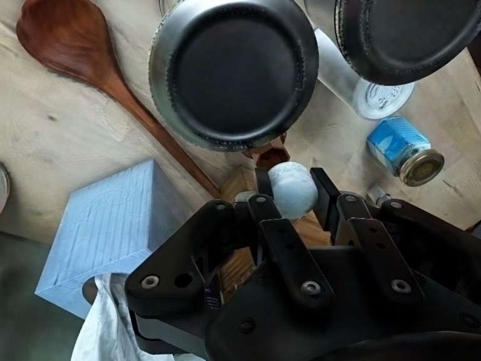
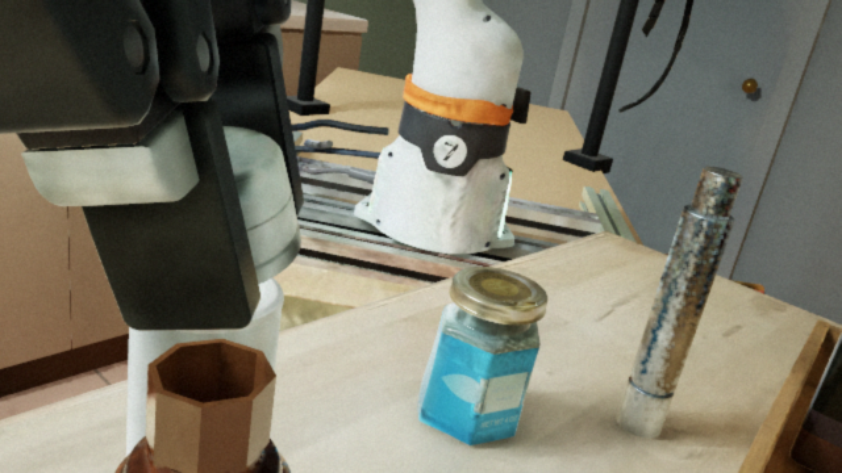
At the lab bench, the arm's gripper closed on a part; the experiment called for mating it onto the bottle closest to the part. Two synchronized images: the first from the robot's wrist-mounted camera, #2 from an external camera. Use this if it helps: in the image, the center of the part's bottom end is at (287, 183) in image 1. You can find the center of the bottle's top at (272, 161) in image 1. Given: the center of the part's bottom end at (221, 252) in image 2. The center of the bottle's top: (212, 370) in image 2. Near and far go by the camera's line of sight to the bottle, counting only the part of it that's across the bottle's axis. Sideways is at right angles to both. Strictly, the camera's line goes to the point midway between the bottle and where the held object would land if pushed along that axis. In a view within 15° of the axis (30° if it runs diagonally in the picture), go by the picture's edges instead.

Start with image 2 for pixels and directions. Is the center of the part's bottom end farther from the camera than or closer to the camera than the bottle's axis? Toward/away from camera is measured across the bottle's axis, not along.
Farther
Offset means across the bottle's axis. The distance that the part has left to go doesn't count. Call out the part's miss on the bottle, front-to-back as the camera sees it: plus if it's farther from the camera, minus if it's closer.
+1.9 mm
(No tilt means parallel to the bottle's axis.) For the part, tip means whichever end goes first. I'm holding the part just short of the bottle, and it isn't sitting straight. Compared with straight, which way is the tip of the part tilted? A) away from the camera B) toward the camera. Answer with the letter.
A
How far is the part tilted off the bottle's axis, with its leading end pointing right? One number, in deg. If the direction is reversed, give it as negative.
+12.8
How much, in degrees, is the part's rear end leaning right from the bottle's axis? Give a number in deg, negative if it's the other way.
-12.8
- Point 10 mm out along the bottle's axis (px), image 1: (277, 169)
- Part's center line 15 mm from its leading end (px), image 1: (291, 195)
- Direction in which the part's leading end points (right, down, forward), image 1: [-0.04, -0.48, 0.88]
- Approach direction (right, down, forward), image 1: [-0.20, -0.63, 0.75]
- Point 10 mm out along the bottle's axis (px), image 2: (216, 326)
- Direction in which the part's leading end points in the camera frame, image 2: [0.03, 0.87, 0.50]
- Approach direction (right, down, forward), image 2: [-0.17, 0.92, 0.36]
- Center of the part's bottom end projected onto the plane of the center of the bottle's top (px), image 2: (213, 365)
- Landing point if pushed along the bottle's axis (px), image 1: (275, 160)
